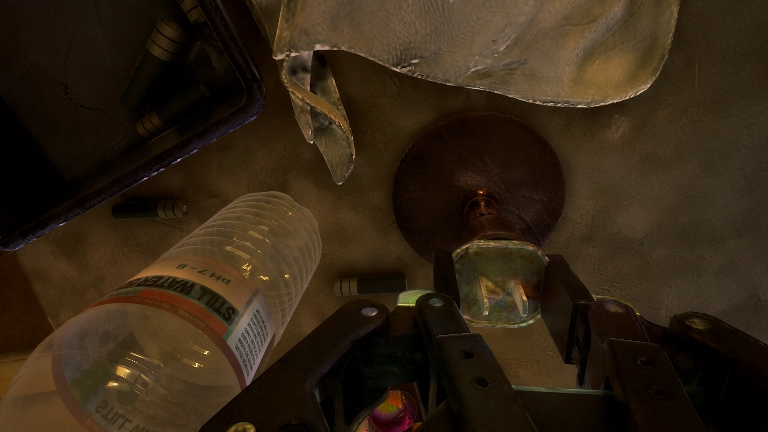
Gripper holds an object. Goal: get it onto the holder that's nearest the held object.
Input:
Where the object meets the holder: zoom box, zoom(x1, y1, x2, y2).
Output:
zoom(380, 180, 570, 370)
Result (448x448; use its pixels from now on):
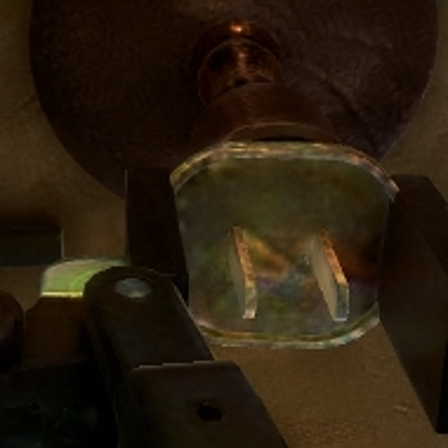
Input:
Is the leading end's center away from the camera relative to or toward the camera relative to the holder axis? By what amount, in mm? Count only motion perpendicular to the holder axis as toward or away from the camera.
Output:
away, 1.6 mm
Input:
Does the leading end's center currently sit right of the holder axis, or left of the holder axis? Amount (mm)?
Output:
left, 2.1 mm
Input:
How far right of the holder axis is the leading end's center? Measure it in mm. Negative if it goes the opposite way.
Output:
-2.1
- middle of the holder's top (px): [279, 210]
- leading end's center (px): [274, 241]
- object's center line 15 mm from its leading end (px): [291, 292]
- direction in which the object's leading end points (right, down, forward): [0.07, -0.34, 0.94]
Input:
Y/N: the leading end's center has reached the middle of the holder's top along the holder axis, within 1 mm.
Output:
no
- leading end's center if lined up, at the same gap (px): [285, 229]
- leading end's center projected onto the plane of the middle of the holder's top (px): [269, 222]
